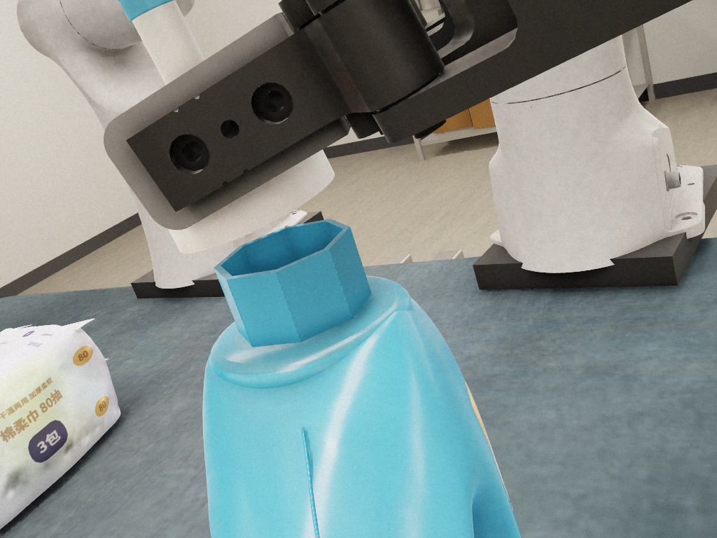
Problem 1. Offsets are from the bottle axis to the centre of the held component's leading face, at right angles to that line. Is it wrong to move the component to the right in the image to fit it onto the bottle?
No
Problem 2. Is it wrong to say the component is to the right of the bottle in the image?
Yes
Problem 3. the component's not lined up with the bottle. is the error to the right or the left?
to the left
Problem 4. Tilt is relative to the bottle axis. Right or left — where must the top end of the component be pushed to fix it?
It must be pushed to the right.
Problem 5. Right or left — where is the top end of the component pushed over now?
It is pushed over to the left.
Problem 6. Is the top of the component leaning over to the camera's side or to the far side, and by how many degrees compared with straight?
To the far side, 2.0 degrees.
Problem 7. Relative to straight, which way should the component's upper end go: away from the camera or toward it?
Its upper end should go toward the camera.
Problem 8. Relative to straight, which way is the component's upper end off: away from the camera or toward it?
Its upper end is off away from the camera.
